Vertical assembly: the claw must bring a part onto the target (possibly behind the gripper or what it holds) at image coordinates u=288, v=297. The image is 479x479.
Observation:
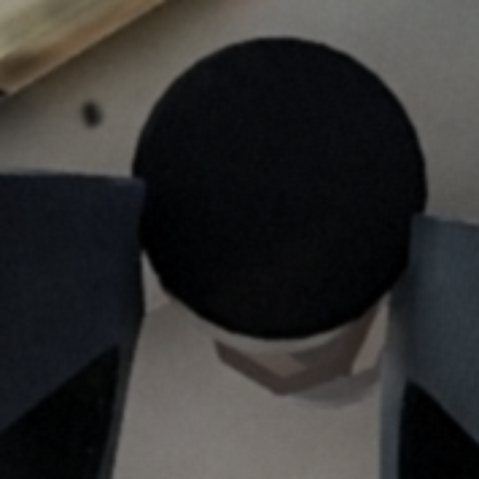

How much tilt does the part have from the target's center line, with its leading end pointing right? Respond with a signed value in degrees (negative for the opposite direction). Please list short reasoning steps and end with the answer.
Leading end at (272, 216)
10 mm back along its center line: (276, 194)
If it were straight, that would be at (240, 207)
The difference has a component of 34.8 px right
At about 13.85 px/mm, that's 34.8 / 13.85 = 2.5 mm
Its tail end leans asin(2.5 / 10) = 14° that way, so its leading end points left
So: -14
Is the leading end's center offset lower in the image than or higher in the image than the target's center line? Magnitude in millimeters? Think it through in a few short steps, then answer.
Leading end at (272, 216), target at (288, 297)
Gap along the axis ≈ 9.9 mm
Pushed straight on, it lands at (299, 224)
Its miss has a component of 73.2 px toward the top of the picture
Scale that way ≈ 12.59 px/mm
Offset = 73.2 / 12.59 = 5.8 mm
So: higher, 5.8 mm
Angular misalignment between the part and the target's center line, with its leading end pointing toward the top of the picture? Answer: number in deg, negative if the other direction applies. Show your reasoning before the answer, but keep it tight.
Leading end at (272, 216)
10 mm back along its center line: (276, 194)
If it were straight, that would be at (240, 207)
The difference has a component of 12.9 px toward the top of the picture
At about 14.8 px/mm, that's 12.9 / 14.8 = 0.9 mm
Its tail end leans asin(0.9 / 10) = 5° that way, so its leading end points toward the bottom of the picture
So: -5
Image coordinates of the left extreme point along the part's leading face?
(144, 213)
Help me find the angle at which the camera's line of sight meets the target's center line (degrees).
12°
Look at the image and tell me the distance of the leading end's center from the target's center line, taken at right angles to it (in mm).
5.9 mm
